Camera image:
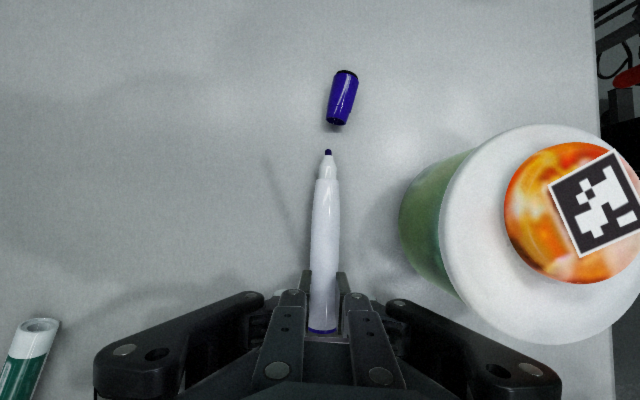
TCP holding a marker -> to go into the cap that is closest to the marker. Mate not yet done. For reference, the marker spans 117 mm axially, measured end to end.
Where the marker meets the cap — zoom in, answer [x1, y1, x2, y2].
[280, 90, 380, 190]
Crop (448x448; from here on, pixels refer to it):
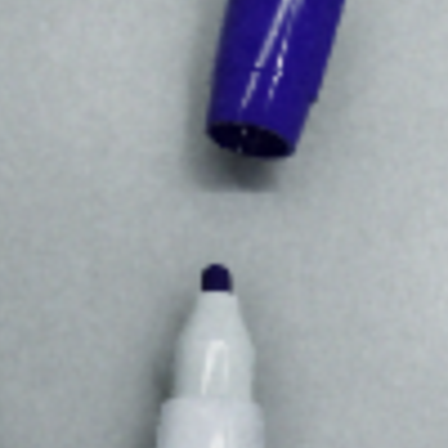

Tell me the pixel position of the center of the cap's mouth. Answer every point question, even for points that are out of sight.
(249, 140)

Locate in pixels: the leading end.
(215, 266)

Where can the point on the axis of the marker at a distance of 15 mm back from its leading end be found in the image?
(212, 361)

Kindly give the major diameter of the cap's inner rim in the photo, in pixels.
81 px

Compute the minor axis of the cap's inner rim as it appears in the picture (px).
30 px

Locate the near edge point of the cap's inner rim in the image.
(253, 125)

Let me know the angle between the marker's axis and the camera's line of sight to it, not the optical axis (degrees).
71°

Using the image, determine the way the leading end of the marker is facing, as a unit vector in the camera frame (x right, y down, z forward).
[0.04, -0.99, 0.13]

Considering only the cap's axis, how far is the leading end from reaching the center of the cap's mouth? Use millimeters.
19 mm

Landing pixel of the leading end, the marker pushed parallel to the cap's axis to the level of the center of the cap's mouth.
(246, 145)

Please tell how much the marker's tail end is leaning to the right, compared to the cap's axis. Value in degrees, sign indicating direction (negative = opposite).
+12

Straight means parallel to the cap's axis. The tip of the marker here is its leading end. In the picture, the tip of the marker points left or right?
left

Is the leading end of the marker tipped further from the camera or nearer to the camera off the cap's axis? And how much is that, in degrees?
further, 5°

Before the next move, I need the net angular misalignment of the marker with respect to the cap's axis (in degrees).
13°
